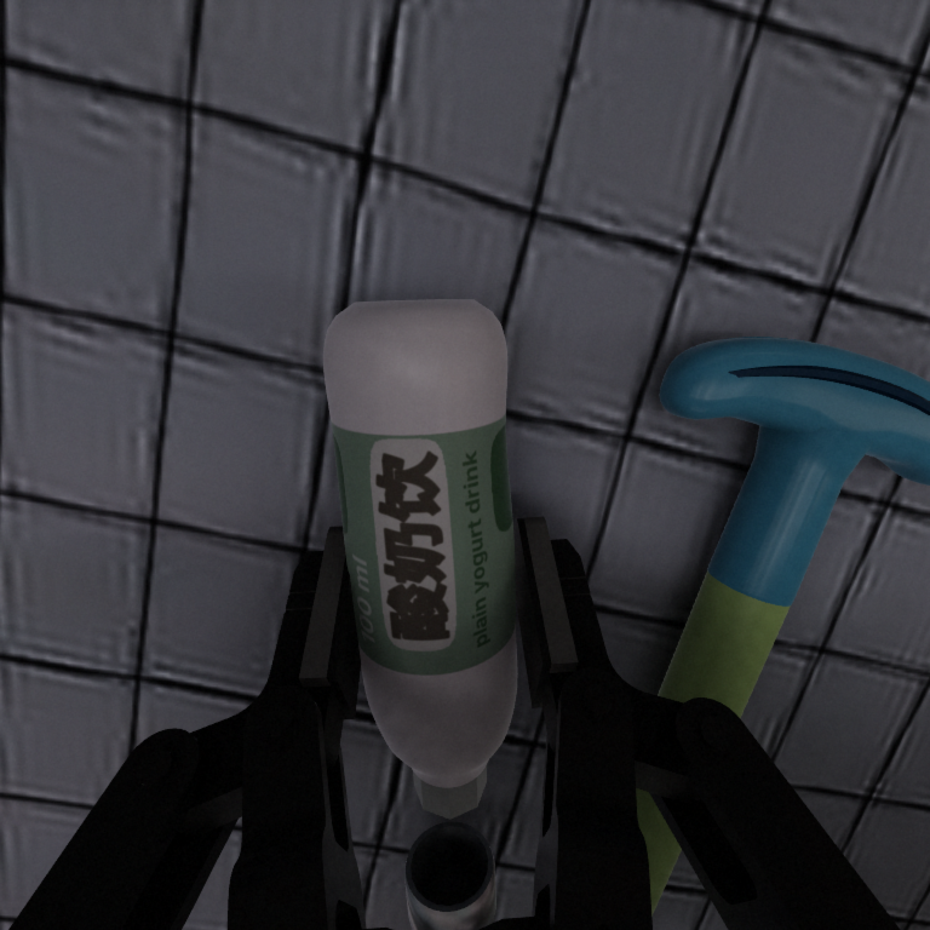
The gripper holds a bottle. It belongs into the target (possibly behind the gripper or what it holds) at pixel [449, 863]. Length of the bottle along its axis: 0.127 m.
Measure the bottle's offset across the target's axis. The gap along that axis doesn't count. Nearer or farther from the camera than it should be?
farther
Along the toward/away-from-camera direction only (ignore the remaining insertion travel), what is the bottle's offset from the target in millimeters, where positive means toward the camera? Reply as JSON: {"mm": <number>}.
{"mm": -4.3}
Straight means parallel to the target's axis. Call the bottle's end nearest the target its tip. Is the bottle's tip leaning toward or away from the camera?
It's leaning away from the camera.
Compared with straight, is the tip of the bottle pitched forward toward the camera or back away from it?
The tip is pitched back away from the camera.
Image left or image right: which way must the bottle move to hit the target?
Image left
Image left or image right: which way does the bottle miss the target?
Image right
